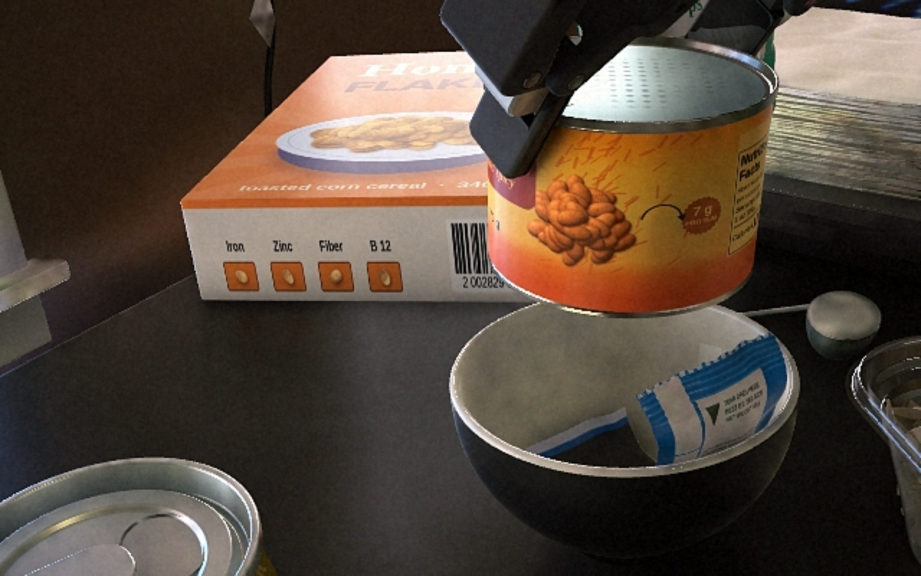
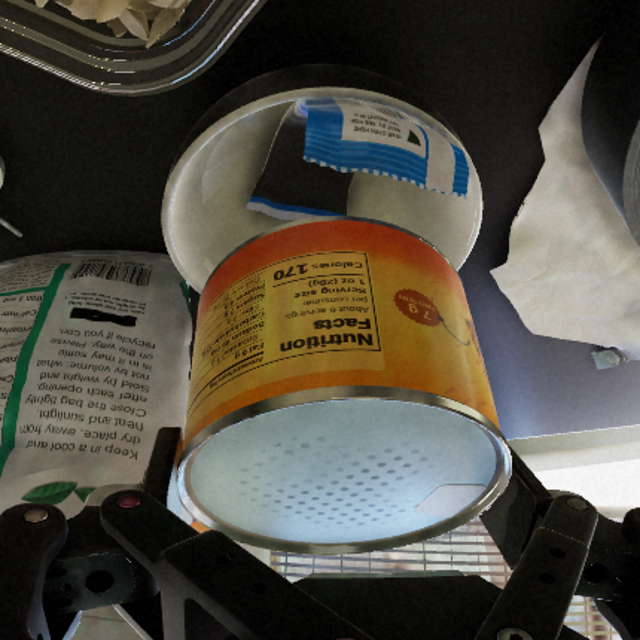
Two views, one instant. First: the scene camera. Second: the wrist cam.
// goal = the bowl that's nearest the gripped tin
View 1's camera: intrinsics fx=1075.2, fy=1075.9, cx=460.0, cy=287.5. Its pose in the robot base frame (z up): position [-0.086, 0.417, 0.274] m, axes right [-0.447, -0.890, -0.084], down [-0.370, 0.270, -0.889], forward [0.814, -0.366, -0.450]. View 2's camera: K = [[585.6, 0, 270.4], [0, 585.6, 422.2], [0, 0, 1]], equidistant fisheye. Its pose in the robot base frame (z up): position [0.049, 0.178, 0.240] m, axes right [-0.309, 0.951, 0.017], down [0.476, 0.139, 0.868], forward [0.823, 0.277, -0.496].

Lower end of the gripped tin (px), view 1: (618, 253)
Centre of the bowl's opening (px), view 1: (620, 368)
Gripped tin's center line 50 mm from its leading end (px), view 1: (626, 103)
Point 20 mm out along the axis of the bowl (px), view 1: (619, 316)
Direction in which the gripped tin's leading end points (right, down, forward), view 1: [0.02, 0.88, 0.48]
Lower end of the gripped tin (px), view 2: (332, 323)
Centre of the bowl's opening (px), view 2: (324, 232)
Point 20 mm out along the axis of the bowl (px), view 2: (329, 271)
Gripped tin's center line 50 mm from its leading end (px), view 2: (342, 464)
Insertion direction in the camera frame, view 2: [-0.02, -0.87, 0.50]
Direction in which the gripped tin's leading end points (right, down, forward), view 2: [0.01, -0.84, 0.55]
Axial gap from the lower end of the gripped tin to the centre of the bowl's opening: 43 mm
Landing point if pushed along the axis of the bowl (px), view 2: (322, 232)
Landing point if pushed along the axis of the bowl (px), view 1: (620, 367)
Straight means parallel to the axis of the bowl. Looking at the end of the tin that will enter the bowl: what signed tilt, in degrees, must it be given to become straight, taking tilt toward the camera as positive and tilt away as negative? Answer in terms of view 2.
4°
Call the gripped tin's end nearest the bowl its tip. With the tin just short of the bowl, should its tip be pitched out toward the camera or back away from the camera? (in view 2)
Out toward the camera
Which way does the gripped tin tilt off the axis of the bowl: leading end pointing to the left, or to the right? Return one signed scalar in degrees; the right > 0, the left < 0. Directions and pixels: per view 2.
1
